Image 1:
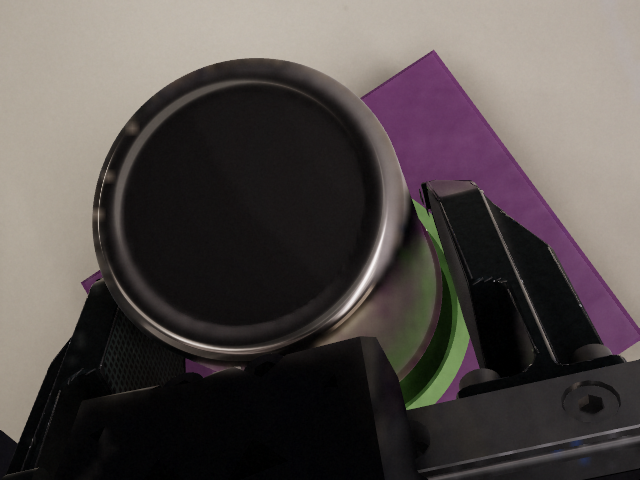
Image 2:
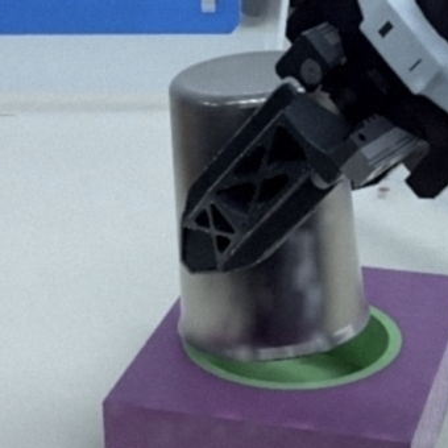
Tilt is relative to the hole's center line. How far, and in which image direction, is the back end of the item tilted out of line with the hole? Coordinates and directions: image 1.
3° to the left

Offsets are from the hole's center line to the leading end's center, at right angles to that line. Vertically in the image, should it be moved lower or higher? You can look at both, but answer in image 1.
Lower

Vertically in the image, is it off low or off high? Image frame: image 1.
High

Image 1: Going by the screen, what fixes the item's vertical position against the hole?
Bring it lower

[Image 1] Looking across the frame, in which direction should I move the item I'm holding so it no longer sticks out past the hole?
To the right.

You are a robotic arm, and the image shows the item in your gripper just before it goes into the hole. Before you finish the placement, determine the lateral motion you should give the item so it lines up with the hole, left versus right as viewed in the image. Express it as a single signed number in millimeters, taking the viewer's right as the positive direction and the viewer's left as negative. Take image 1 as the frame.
+3.5 mm

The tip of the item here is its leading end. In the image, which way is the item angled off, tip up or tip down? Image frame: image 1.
Tip down
